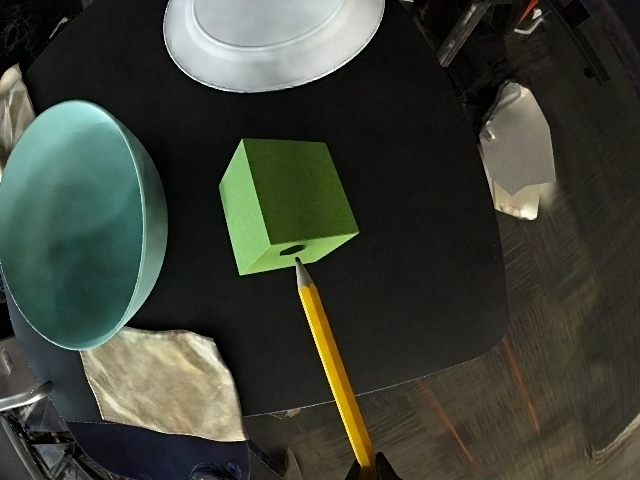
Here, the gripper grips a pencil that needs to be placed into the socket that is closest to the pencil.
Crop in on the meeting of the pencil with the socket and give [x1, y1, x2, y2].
[250, 220, 350, 320]
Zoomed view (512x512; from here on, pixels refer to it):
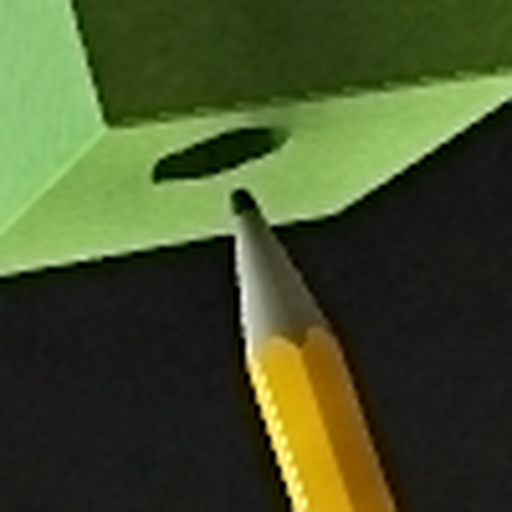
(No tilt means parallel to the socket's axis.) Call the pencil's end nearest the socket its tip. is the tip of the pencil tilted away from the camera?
yes
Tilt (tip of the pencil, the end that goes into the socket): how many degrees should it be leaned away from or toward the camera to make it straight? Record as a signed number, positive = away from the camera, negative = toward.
-6°
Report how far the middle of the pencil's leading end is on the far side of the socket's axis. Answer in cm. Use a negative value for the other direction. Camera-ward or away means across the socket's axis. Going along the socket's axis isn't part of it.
-0.26
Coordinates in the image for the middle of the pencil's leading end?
(238, 189)
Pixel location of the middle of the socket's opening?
(221, 154)
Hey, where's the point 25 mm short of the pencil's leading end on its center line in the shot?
(331, 468)
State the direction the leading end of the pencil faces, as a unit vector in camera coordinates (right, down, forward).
[-0.32, -0.89, 0.34]
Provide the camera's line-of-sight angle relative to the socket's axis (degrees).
76°
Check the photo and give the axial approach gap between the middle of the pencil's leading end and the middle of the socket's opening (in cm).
0.40 cm
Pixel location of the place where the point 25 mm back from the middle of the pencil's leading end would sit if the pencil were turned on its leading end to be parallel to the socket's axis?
(328, 472)
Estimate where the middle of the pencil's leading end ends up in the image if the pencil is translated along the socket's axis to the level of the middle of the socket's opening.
(224, 145)
